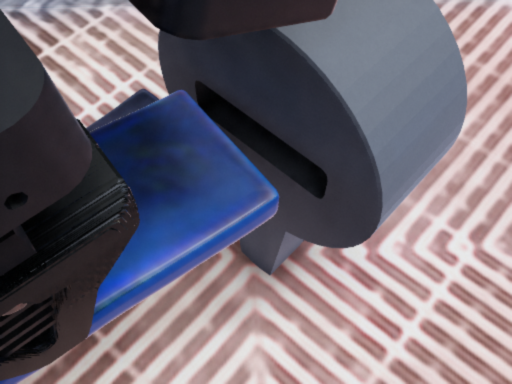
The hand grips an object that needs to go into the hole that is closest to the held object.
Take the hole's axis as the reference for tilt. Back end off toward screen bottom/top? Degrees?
Toward screen top, 9.8°

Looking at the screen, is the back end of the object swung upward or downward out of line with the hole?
upward

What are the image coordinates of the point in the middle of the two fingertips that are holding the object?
(25, 275)

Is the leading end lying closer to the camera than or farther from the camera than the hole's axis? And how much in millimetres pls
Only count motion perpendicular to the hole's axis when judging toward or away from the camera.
6.7 mm closer

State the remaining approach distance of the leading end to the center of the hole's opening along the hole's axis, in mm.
12.8 mm

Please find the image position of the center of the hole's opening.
(257, 138)

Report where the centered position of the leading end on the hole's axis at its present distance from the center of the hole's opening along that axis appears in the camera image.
(231, 160)

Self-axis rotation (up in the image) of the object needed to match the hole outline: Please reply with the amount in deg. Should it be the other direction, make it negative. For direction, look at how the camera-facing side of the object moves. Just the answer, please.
-0.3

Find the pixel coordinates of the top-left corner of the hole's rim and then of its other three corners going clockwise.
(193, 76), (329, 174), (322, 202), (197, 108)

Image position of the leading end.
(230, 146)

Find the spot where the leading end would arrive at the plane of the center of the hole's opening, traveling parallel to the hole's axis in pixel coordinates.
(256, 123)

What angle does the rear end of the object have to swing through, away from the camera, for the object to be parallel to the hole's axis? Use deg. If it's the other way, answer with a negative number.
-3.5

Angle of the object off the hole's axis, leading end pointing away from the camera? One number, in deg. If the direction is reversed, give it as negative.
-3.5
